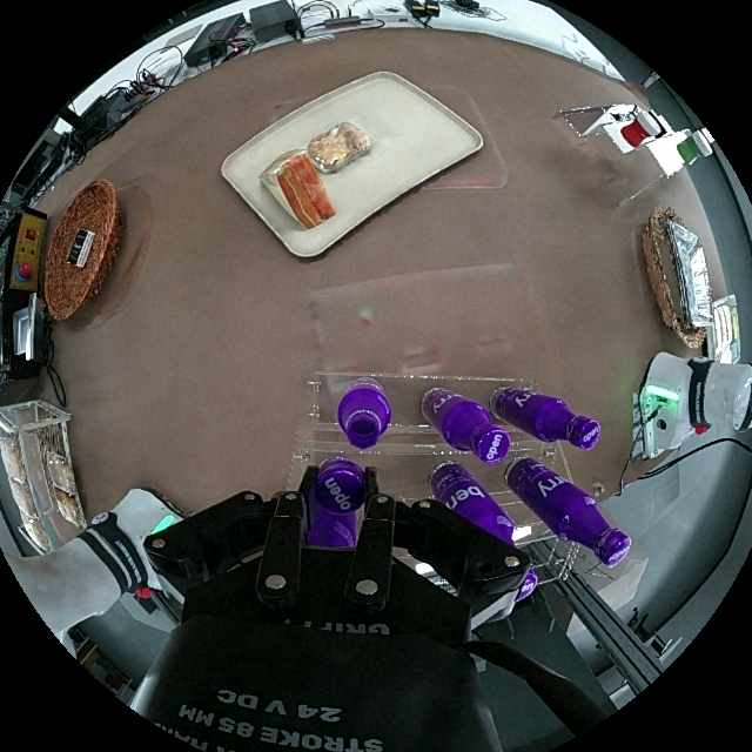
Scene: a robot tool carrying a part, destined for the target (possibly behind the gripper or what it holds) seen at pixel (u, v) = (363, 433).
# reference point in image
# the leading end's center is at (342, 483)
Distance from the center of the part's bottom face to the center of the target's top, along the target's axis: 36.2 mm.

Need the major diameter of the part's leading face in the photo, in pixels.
49
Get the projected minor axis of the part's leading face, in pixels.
45
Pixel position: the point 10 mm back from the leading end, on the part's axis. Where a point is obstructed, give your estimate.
(341, 488)
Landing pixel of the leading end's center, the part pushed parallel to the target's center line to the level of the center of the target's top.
(346, 461)
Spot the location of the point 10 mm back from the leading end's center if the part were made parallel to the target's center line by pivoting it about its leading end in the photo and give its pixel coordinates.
(340, 490)
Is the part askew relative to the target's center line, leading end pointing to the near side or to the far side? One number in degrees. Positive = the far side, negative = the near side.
+7
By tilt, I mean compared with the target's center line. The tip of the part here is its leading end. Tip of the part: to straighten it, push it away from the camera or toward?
Toward
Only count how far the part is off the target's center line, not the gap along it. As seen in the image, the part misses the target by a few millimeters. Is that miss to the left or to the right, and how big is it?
To the left, 8.9 mm
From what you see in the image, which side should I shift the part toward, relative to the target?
The right
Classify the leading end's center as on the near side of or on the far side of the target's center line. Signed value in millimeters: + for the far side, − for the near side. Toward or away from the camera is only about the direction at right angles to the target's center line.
+22.4
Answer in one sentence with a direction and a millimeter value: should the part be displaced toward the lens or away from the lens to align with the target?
It should be displaced 22.4 mm toward the lens.
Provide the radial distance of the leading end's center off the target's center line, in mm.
24.1
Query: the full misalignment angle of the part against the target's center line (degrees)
7
